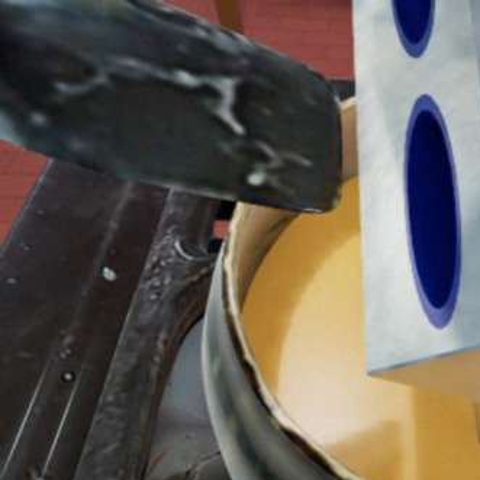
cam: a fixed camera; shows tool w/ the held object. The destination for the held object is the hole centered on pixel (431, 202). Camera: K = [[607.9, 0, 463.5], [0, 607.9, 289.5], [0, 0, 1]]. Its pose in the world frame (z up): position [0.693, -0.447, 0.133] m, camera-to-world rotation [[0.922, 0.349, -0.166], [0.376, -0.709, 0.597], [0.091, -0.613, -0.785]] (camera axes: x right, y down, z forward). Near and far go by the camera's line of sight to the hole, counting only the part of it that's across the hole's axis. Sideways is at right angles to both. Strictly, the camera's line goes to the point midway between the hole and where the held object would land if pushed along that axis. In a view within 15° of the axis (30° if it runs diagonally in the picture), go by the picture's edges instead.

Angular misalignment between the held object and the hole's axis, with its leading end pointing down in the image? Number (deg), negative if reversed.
-17.1
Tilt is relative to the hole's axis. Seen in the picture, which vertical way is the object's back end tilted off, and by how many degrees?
Down, 17.1°
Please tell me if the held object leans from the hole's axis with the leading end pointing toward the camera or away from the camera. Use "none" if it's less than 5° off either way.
toward
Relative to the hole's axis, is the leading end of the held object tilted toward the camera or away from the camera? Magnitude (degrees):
toward, 16.6°
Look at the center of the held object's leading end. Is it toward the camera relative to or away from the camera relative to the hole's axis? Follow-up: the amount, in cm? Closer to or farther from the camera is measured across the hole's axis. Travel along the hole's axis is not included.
away, 2.6 cm
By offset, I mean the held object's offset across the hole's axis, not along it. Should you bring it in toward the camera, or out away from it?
In toward the camera
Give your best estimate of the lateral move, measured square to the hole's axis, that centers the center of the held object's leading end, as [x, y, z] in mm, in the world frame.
[22.7, -10.7, 5.1]
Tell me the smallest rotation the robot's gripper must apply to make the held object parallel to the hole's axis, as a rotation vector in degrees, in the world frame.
[-11, 20, 7]
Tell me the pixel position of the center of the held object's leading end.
[342, 146]
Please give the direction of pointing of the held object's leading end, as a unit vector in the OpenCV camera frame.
[0.80, 0.15, 0.59]
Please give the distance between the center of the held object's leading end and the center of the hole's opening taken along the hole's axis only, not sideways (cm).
0.5 cm
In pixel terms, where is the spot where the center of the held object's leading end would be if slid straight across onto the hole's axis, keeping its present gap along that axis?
[418, 193]
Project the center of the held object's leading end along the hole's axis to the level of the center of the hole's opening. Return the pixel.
[356, 156]
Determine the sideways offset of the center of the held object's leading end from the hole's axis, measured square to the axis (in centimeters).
2.6 cm
